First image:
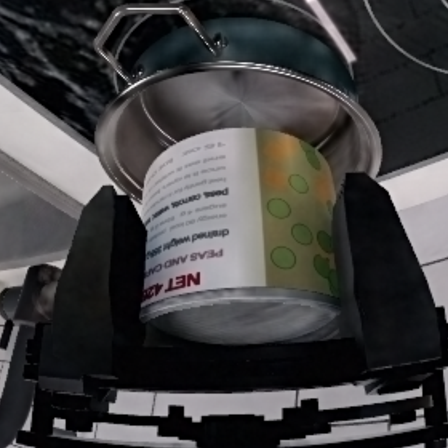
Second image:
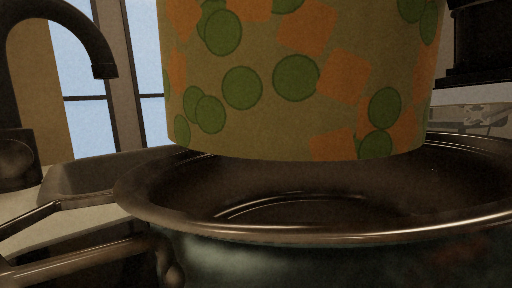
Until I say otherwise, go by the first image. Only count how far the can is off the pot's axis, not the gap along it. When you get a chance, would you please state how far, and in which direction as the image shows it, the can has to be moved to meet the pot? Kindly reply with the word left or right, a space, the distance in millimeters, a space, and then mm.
left 1.4 mm
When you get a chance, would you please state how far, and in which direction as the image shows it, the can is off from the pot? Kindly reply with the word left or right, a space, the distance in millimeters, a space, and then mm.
right 1.4 mm
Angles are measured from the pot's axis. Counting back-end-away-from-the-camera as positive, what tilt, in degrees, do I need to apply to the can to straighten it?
5.0 degrees
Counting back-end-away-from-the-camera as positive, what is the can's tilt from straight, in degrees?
-5.0 degrees
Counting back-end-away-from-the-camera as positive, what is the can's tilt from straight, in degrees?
-5.0 degrees
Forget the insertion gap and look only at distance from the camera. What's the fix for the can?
Move it toward the camera.
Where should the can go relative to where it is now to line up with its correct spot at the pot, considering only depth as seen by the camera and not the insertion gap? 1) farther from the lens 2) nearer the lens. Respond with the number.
2
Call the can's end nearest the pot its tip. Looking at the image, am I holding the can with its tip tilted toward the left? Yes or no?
Yes
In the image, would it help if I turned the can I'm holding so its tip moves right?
Yes
